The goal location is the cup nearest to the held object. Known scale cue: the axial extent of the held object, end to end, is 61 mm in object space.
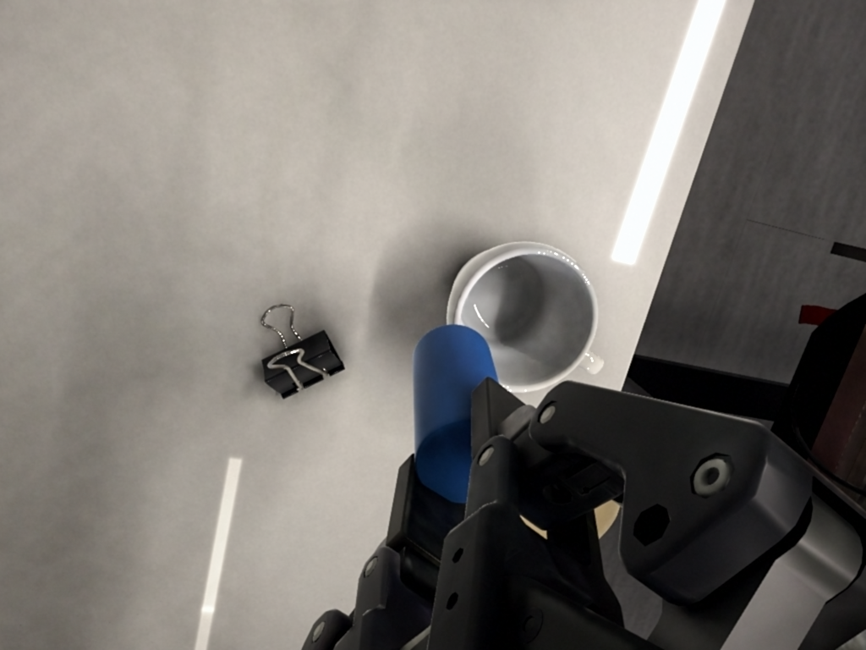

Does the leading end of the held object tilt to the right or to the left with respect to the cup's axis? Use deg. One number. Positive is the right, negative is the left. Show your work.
Leading end at [451, 359]
50 mm back along its center line: [463, 440]
If it were straight, that would be at [485, 419]
The difference has a component of 20.4 px to the left
At about 3.32 px/mm, that's 20.4 / 3.32 = 6.1 mm
Its tail end leans asin(6.1 / 50) = 7° that way, so its leading end points to the right
So: +7
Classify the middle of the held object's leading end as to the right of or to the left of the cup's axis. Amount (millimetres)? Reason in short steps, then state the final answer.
Leading end at [451, 359], cup at [526, 323]
Gap along the axis ≈ 18.2 mm
Pushed straight in, it lands at [442, 343]
Its miss has a component of 83.8 px to the left
Scale that way ≈ 2.41 px/mm
Offset = 83.8 / 2.41 = 34.8 mm
So: Left, 34.8 mm
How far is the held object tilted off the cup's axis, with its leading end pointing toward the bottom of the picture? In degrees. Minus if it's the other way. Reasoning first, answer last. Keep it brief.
Leading end at [451, 359]
50 mm back along its center line: [463, 440]
If it were straight, that would be at [485, 419]
The difference has a component of 20.8 px toward the bottom of the picture
At about 3.06 px/mm, that's 20.8 / 3.06 = 6.8 mm
Its tail end leans asin(6.8 / 50) = 8° that way, so its leading end points toward the top of the picture
So: -8
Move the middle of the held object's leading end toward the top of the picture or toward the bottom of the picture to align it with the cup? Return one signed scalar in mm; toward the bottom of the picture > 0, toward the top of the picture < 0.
-6.7
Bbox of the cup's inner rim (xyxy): [459, 254, 592, 386]
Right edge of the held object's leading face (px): [490, 359]
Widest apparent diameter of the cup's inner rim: 139 px
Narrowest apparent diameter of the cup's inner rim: 125 px
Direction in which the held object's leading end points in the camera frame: [-0.04, -0.43, 0.90]
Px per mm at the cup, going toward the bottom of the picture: 2.4
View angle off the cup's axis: 25 deg
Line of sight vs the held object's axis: 29 deg
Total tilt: 11 deg
